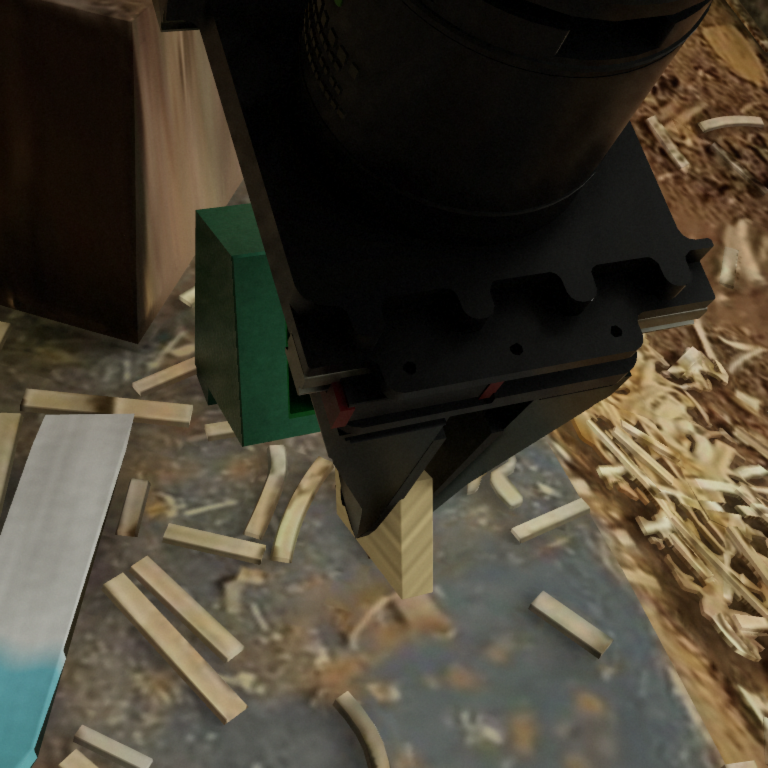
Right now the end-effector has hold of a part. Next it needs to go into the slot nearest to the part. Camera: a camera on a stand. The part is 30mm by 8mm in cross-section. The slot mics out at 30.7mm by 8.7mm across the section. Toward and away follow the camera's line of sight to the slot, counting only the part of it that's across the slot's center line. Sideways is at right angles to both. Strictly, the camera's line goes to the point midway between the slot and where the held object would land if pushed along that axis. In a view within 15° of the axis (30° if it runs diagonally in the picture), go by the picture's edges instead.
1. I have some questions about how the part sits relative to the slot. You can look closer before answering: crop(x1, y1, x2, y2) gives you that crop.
crop(110, 220, 550, 660)
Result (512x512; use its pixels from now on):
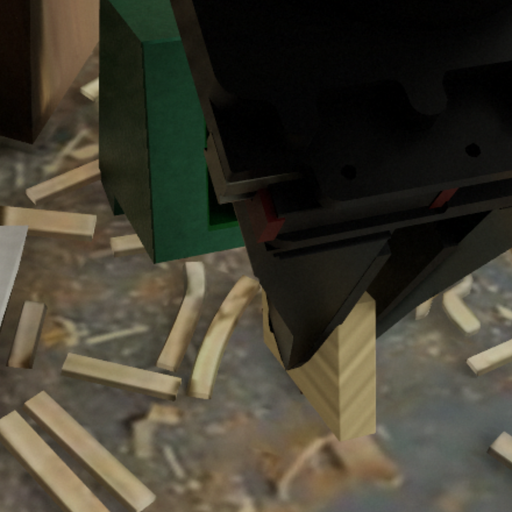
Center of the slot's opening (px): [225, 164]
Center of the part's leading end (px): [278, 279]
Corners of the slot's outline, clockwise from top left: [205, 105], [242, 99], [244, 219], [209, 226]
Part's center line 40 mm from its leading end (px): [349, 363]
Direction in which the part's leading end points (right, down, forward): [-0.38, -0.36, 0.86]
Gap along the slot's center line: 22.9 mm
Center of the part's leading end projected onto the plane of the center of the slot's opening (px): [243, 232]
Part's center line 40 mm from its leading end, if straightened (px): [349, 378]
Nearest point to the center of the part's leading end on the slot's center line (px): [259, 208]
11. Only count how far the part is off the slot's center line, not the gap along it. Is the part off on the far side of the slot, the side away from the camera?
Yes
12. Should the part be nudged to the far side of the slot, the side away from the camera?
No
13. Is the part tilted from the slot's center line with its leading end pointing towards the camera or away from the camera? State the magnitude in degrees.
Away, 4°
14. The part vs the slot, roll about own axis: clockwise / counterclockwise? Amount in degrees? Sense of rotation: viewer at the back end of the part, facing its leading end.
0°
